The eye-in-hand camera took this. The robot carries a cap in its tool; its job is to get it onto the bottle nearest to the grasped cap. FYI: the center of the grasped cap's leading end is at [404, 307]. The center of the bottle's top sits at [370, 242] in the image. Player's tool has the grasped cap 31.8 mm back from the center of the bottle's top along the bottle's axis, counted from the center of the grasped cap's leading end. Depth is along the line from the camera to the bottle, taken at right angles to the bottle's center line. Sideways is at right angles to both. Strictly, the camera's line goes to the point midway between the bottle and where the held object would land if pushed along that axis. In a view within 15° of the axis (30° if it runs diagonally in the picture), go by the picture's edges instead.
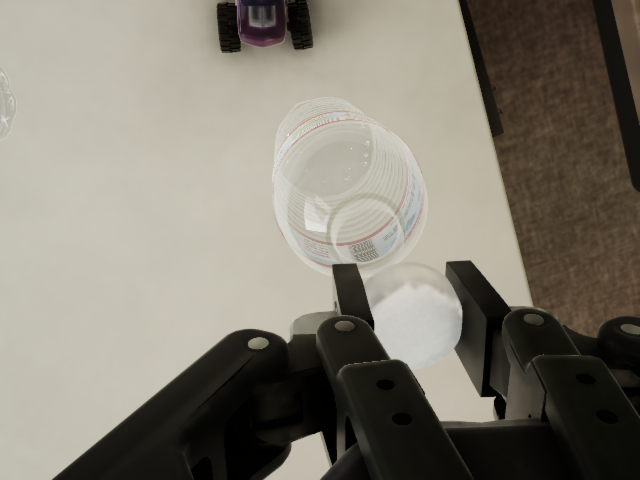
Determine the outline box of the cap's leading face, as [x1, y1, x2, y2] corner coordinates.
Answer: [354, 261, 455, 350]
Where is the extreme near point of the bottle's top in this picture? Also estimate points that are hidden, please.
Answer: [355, 212]
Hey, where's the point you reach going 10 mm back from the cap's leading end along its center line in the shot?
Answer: [412, 326]
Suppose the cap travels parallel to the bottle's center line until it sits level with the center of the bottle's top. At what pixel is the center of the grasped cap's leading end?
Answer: [384, 265]
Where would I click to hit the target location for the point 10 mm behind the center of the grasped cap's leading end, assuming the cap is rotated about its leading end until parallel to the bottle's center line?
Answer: [412, 323]
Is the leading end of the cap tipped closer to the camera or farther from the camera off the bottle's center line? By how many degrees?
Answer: closer, 3°
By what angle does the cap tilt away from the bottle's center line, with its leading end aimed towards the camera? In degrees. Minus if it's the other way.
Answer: 3
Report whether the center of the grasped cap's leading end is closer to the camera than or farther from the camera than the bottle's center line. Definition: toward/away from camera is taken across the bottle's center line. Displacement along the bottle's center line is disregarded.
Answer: farther
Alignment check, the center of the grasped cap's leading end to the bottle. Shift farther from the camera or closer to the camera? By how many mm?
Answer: closer, 10 mm
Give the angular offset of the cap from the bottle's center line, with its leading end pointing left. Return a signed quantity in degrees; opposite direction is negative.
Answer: -3
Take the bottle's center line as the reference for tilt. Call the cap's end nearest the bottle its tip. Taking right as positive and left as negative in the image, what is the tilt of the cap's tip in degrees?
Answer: 3°
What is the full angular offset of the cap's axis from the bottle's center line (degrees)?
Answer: 4°
